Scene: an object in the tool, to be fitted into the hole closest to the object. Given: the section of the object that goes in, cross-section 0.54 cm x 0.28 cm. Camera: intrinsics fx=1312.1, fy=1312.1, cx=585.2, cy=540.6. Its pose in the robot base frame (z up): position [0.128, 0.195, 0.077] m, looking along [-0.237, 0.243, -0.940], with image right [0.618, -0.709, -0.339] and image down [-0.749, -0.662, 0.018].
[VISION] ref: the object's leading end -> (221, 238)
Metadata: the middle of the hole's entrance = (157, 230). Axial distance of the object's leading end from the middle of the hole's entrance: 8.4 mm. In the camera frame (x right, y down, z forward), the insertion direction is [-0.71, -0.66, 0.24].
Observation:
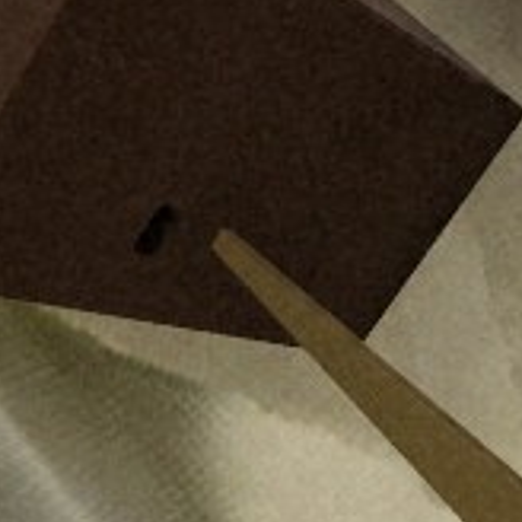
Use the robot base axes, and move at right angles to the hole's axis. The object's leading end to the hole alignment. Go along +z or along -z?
-z

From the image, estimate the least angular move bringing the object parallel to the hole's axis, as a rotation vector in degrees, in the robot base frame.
[-1, 0, 1]

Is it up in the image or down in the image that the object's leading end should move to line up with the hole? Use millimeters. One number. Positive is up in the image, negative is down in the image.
-4.0

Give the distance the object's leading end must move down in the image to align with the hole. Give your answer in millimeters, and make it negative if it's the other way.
+4.0

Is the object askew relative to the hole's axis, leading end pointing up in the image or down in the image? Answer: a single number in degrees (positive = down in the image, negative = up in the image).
0

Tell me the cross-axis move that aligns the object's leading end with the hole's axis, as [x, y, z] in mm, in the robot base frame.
[-4.7, 0.0, -1.8]

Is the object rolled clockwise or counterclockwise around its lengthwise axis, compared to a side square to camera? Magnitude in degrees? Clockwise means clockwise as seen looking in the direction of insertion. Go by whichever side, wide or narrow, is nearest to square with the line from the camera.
Counterclockwise, 19°

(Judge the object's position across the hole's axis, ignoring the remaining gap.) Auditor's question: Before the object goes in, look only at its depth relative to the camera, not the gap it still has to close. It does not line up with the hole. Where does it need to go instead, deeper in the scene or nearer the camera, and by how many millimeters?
Deeper in the scene, 3.1 mm

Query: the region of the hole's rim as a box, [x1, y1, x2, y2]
[134, 205, 180, 255]

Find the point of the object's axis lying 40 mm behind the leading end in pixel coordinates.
(486, 494)

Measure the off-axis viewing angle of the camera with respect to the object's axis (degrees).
57°

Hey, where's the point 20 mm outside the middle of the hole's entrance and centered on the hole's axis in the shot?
(278, 347)

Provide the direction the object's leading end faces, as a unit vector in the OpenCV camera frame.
[-0.71, -0.67, 0.23]

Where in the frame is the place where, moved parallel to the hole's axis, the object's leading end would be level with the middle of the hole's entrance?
(170, 190)

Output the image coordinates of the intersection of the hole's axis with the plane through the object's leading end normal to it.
(207, 278)

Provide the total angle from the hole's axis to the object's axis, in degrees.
1°
